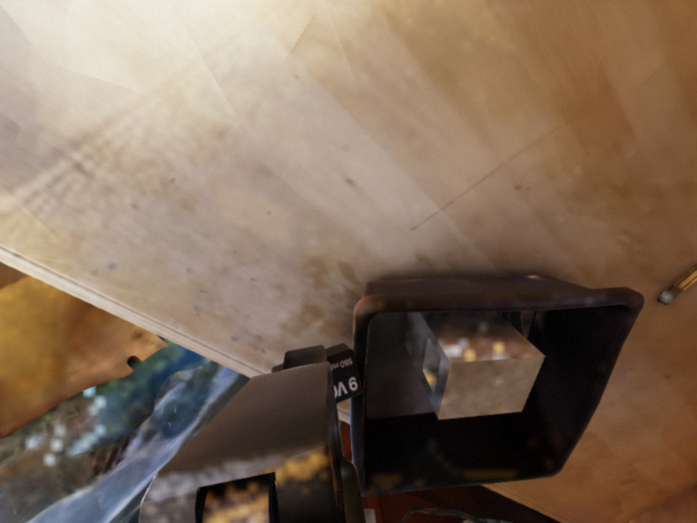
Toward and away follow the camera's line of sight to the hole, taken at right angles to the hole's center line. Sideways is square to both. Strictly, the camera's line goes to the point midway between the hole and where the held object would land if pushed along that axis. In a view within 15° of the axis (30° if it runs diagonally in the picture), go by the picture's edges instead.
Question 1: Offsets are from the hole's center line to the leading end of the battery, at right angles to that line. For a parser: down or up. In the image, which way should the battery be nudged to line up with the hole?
down

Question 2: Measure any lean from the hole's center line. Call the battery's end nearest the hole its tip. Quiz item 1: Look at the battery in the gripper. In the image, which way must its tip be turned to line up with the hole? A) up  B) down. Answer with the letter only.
B

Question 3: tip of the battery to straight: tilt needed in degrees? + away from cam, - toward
-6.7°
